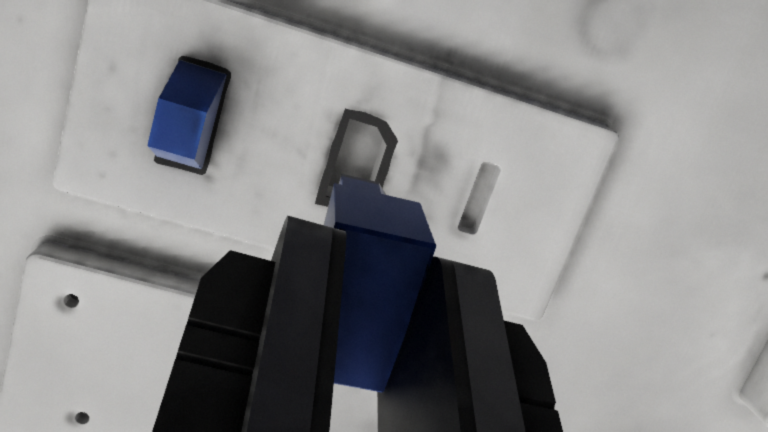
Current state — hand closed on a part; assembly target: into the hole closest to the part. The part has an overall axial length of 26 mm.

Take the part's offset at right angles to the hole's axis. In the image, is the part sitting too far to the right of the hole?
No
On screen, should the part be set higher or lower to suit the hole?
lower
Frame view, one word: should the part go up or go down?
down
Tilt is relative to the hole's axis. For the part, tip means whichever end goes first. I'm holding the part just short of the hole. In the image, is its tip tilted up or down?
Up
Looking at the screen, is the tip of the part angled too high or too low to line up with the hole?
Too high
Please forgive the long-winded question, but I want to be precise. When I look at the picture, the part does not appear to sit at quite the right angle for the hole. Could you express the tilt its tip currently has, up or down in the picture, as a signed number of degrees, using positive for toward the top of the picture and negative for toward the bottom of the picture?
+2°
